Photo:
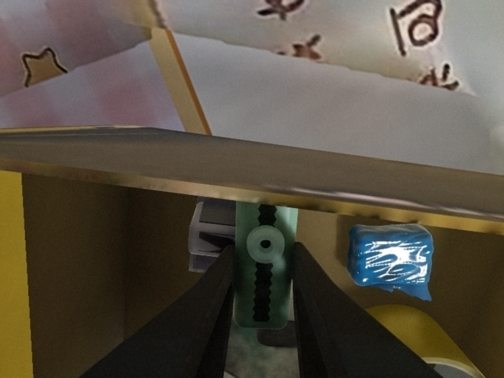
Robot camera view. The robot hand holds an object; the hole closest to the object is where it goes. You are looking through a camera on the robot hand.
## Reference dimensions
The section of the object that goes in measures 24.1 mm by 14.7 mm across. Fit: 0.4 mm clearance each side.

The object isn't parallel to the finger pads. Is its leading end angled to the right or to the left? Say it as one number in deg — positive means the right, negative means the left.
-2
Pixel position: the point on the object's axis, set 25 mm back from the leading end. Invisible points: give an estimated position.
[263, 270]
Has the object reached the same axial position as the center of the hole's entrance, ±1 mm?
Yes
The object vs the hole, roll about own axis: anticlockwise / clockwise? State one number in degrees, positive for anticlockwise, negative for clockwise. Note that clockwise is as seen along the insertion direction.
0
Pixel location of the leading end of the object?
[259, 321]
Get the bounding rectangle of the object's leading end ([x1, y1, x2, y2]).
[236, 312, 283, 332]
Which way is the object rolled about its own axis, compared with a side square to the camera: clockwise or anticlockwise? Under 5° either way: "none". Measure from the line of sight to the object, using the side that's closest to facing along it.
none
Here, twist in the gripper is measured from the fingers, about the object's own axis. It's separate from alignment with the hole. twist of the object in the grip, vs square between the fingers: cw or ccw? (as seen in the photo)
ccw
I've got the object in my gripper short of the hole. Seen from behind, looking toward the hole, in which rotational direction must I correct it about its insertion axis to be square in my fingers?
Clockwise
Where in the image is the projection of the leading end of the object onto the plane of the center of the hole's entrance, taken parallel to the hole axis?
[259, 323]
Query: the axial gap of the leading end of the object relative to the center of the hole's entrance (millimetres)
0.6
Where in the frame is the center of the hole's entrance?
[285, 333]
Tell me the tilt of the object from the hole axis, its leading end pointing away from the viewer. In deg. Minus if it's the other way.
-4
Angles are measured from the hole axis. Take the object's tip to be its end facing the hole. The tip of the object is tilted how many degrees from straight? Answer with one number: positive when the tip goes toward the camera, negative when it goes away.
+4°
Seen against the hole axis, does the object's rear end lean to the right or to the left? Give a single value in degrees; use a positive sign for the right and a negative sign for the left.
0
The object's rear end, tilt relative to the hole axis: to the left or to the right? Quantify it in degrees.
0°
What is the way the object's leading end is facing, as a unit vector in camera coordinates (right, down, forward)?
[-0.05, 0.98, 0.19]
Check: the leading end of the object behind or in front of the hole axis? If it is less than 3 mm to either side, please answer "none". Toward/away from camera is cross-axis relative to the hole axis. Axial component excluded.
Behind
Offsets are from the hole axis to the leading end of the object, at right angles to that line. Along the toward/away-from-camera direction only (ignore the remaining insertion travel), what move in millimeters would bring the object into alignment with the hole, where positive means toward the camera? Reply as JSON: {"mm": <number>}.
{"mm": 4.1}
